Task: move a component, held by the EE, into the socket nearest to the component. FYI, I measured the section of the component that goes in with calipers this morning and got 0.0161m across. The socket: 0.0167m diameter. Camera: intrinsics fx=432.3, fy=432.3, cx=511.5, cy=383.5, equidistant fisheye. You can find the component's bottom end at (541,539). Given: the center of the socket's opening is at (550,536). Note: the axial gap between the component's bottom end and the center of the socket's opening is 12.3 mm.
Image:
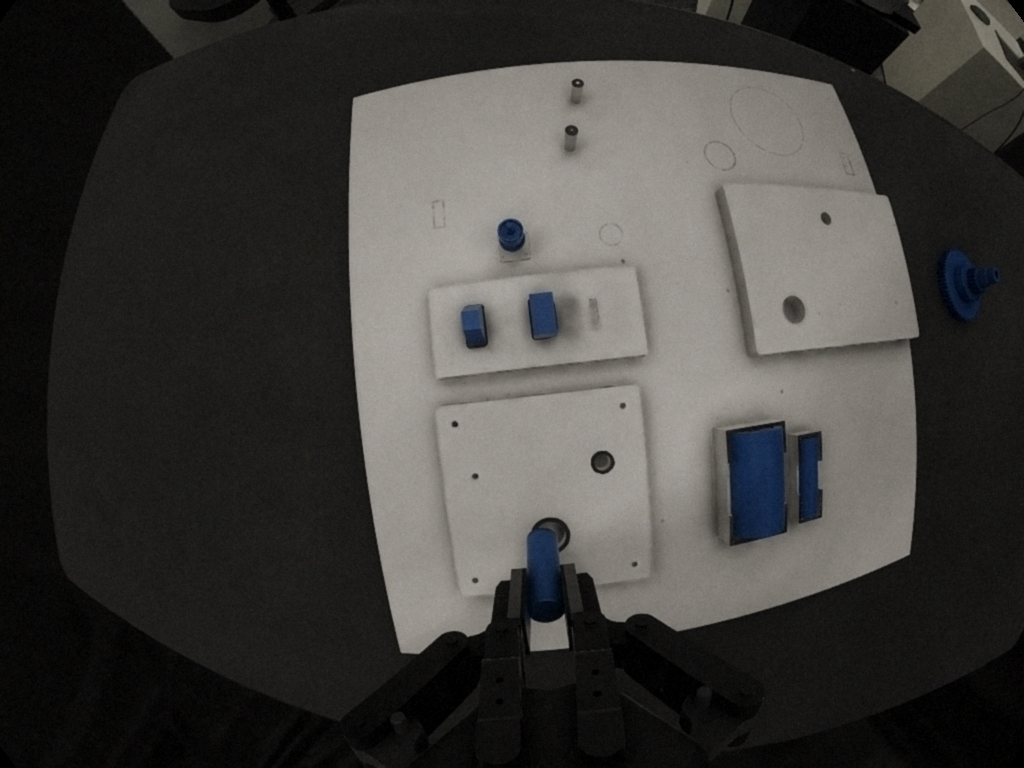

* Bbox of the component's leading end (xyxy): [526, 527, 557, 550]
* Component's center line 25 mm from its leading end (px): (544,572)
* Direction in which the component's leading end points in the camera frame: [0.01, -0.33, 0.94]
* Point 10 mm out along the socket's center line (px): (551,542)
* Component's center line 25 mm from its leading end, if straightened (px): (542,556)
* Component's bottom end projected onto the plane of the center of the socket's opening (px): (541,531)
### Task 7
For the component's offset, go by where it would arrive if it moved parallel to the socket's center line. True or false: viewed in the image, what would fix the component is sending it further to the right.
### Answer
True
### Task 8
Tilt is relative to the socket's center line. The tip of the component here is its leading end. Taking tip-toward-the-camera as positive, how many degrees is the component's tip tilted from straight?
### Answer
21.0 degrees
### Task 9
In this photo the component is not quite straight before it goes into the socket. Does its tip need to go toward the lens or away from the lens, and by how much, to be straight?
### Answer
Away from the lens, 21.0°
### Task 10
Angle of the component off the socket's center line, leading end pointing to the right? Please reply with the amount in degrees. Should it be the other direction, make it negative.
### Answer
-1.5
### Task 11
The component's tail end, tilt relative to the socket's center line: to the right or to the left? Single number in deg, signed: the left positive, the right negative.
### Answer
-1.5
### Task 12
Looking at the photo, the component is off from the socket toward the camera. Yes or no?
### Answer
Yes
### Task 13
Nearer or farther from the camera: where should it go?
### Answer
farther
